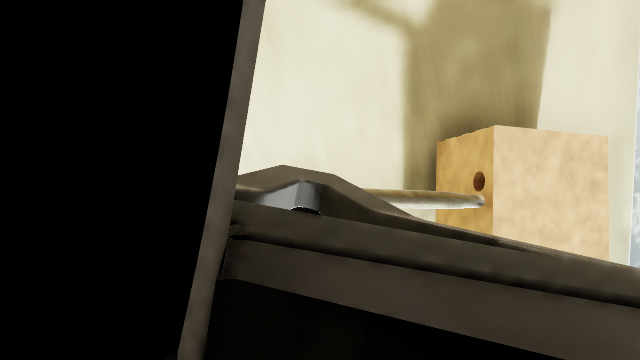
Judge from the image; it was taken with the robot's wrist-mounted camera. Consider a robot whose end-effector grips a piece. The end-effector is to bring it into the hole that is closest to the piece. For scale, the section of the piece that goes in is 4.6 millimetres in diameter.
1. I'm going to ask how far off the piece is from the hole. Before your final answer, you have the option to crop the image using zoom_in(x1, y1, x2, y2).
zoom_in(370, 120, 520, 270)
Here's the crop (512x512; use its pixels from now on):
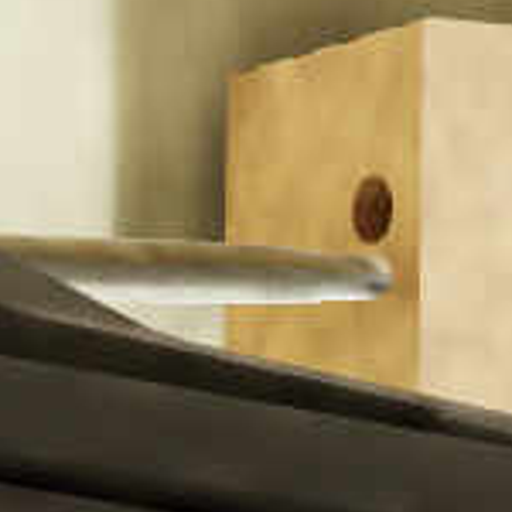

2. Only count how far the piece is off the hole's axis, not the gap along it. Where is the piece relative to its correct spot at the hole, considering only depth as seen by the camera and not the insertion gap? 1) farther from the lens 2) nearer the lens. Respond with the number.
2

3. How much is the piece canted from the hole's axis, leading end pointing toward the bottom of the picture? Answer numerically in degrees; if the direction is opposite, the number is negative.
-1

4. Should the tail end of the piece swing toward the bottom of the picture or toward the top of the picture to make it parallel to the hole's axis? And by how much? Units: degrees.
Up, 1 deg

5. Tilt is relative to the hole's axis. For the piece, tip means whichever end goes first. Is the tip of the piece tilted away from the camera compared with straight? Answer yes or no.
yes

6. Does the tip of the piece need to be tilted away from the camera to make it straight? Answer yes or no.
no
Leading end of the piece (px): (378, 277)
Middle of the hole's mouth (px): (371, 210)
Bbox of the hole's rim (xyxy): [352, 174, 392, 245]
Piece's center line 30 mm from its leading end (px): (61, 268)
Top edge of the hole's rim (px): (374, 174)
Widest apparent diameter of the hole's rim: 71 px
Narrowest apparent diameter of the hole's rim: 40 px
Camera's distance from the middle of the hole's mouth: 14.2 cm
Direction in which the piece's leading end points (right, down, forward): [0.90, 0.04, 0.42]
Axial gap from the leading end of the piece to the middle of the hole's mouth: 1 mm
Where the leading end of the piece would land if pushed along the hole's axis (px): (386, 278)
